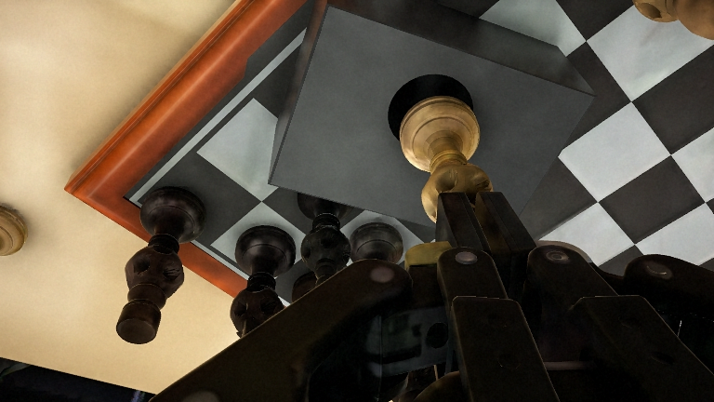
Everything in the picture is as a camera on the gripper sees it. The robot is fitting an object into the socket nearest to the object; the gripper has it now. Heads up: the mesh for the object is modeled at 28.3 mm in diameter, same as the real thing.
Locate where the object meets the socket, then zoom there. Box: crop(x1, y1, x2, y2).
crop(340, 30, 530, 220)
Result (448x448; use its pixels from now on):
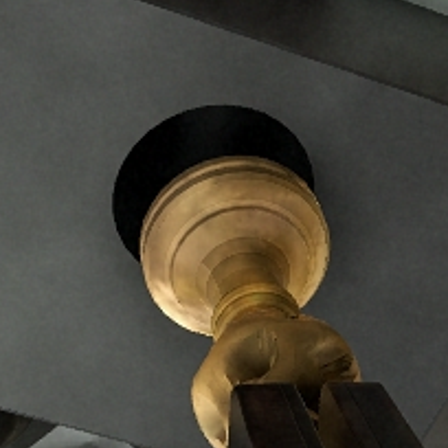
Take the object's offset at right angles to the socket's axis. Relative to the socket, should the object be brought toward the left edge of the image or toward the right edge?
It should be brought toward the left edge.
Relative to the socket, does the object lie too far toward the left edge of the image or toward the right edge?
It lies too far toward the right edge.
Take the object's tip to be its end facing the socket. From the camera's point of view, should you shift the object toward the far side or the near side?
The near side
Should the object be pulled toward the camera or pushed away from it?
pulled
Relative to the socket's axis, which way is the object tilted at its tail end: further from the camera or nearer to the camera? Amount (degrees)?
2 degrees nearer
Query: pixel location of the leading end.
(230, 237)
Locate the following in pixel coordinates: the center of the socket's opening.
(213, 198)
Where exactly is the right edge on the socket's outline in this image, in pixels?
(312, 167)
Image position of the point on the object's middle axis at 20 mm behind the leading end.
(250, 303)
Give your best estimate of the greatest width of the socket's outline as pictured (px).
205
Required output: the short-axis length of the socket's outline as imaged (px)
176
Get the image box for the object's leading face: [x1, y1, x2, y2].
[139, 153, 321, 315]
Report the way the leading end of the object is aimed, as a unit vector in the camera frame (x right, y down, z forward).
[-0.03, -0.57, 0.82]
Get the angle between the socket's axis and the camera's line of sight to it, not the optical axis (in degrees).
30
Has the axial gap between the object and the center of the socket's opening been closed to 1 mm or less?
yes
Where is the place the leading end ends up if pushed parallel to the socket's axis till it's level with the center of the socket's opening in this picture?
(229, 234)
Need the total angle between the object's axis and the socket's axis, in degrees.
2
